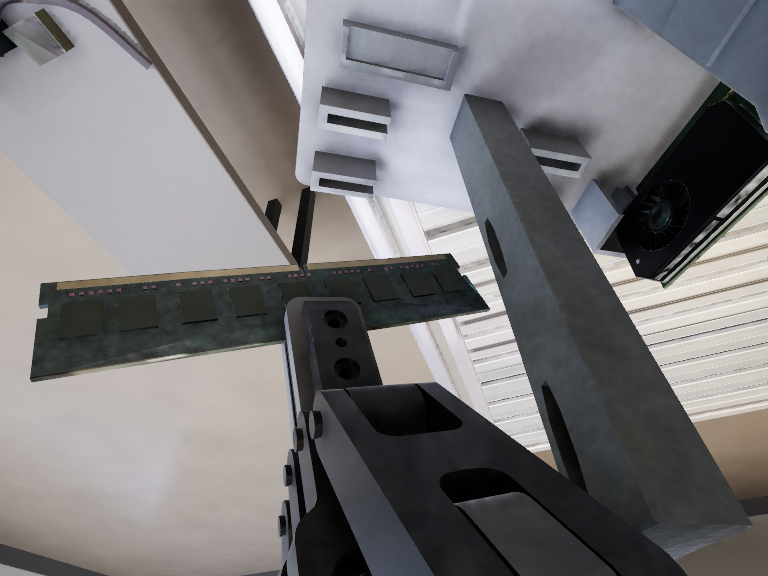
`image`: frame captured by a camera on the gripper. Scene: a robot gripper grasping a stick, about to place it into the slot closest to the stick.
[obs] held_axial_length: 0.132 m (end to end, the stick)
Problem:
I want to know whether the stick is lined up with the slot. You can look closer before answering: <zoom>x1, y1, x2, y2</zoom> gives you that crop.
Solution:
<zoom>110, 50, 570, 510</zoom>
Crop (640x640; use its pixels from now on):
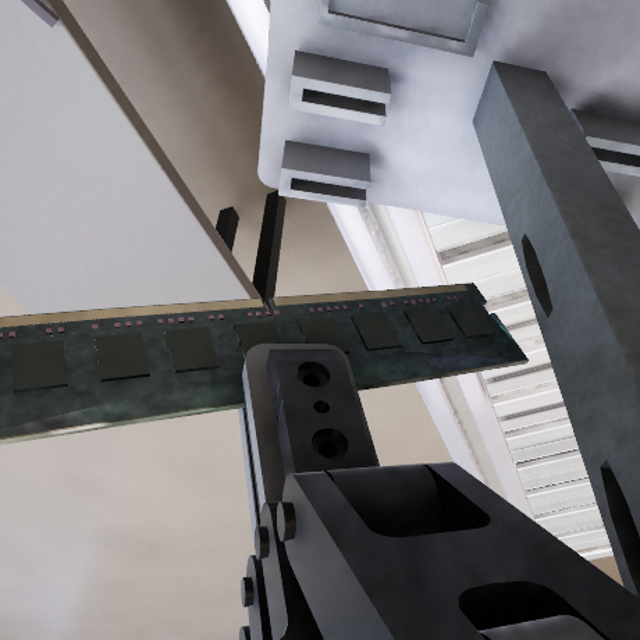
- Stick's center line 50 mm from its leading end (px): (330, 339)
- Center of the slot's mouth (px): (535, 273)
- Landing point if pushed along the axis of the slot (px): (527, 325)
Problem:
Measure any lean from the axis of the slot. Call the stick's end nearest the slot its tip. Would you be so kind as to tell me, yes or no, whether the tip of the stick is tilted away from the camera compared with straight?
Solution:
Yes
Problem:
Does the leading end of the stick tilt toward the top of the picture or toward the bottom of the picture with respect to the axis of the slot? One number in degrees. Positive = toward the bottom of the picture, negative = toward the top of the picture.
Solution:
-11
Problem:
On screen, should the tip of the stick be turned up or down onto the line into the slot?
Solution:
down
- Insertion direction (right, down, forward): [0.98, 0.13, 0.18]
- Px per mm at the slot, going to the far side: 1.5
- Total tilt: 21 degrees
